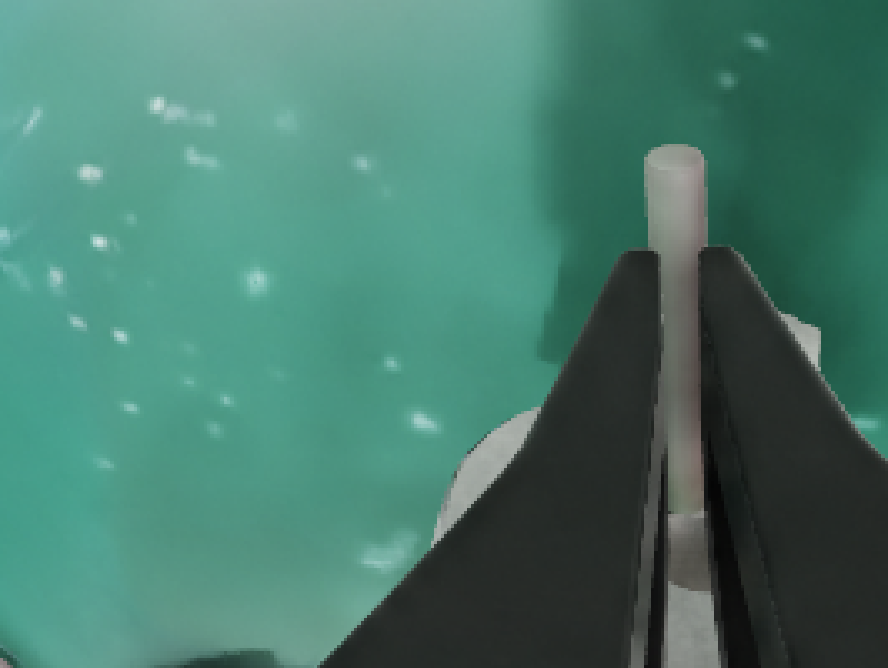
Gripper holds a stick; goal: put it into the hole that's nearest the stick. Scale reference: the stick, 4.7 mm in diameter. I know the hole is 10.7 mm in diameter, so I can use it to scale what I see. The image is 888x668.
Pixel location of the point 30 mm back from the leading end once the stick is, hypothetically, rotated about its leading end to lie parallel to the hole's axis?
(785, 247)
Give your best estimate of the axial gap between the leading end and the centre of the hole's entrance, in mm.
8.7 mm
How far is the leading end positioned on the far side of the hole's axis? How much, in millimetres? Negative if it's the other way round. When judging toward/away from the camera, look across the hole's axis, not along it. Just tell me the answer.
-2.8
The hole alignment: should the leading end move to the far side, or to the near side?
far side
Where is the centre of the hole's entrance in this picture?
(696, 552)
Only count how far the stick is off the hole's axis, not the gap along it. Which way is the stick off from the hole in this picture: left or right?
left
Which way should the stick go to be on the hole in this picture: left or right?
right
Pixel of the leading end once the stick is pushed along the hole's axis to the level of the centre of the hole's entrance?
(660, 559)
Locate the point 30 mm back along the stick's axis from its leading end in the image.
(677, 236)
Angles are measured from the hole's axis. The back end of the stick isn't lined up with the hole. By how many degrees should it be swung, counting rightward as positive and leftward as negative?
+16°
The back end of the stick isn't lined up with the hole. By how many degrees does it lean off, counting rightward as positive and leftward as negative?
-16°
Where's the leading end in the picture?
(684, 500)
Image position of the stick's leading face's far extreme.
(691, 484)
